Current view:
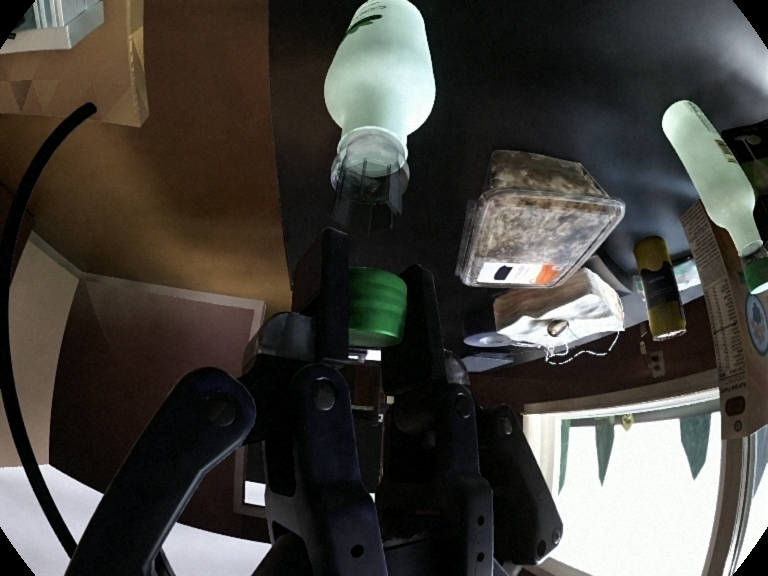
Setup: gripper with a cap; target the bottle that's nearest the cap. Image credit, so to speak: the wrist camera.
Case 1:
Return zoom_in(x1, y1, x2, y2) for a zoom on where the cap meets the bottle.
zoom_in(240, 150, 470, 380)
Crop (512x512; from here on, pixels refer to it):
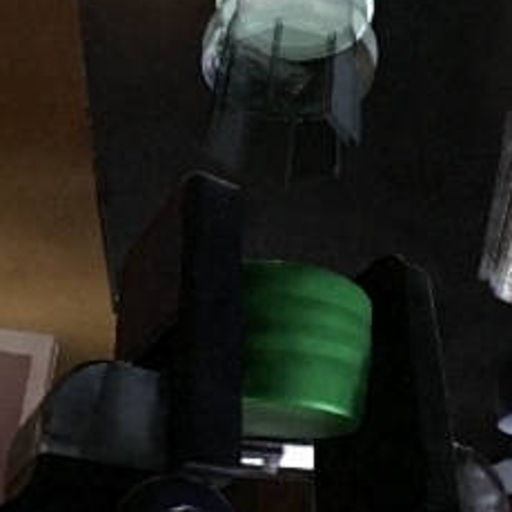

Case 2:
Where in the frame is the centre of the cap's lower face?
(278, 296)

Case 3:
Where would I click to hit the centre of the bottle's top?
(279, 146)

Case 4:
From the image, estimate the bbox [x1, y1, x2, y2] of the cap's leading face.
[186, 257, 371, 326]

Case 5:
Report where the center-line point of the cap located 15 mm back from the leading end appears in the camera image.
(267, 403)

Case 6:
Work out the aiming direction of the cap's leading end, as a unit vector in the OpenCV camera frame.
[0.08, -0.93, 0.35]

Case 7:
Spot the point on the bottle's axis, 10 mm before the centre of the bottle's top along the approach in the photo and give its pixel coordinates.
(273, 210)

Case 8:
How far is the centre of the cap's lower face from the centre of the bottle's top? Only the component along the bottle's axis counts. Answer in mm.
16.8 mm

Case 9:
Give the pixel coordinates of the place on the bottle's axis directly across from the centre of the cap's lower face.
(268, 258)

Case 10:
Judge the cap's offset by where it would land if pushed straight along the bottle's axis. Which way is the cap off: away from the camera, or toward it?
away

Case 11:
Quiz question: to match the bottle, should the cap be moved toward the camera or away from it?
Toward it

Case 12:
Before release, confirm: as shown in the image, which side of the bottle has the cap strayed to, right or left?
Right

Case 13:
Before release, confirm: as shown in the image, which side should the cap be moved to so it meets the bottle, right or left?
Left

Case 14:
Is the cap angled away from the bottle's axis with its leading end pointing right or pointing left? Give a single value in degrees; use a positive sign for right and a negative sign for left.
1

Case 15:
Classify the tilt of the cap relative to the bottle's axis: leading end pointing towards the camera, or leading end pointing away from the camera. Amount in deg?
towards, 2 deg

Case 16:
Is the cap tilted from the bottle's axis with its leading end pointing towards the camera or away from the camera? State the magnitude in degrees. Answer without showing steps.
towards, 2 deg
